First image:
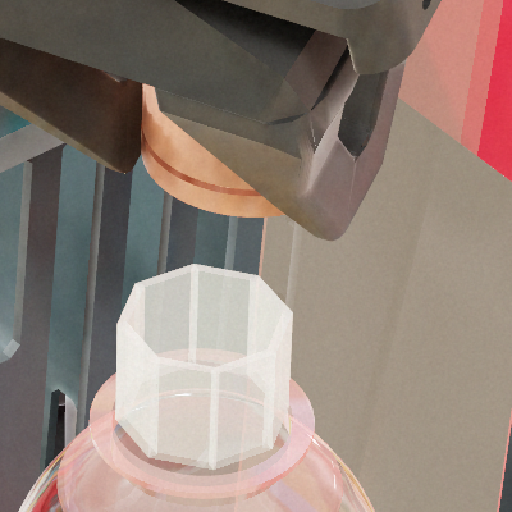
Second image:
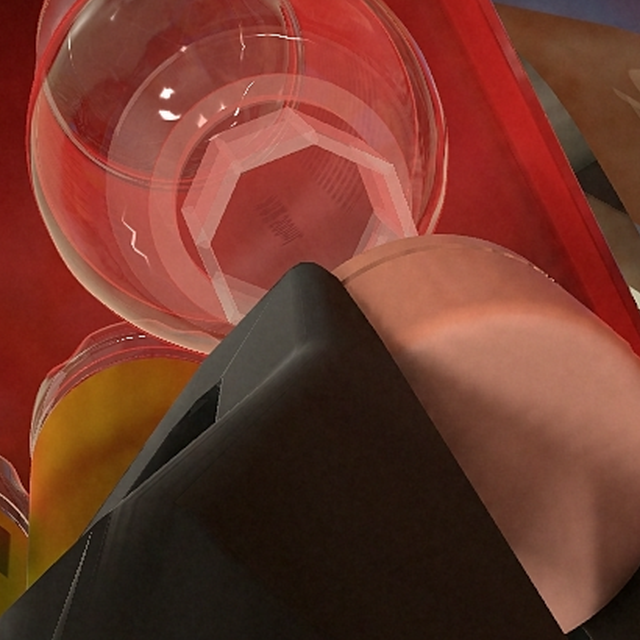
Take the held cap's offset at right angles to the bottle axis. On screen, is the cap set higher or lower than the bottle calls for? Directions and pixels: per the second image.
lower
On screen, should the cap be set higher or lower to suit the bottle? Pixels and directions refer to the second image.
higher
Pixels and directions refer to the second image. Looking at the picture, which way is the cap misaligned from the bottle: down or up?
Down
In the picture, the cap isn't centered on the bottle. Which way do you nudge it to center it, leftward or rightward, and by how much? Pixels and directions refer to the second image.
Leftward, 4 mm
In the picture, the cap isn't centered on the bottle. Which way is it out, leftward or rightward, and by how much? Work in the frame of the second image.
Rightward, 4 mm
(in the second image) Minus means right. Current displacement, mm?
-4 mm
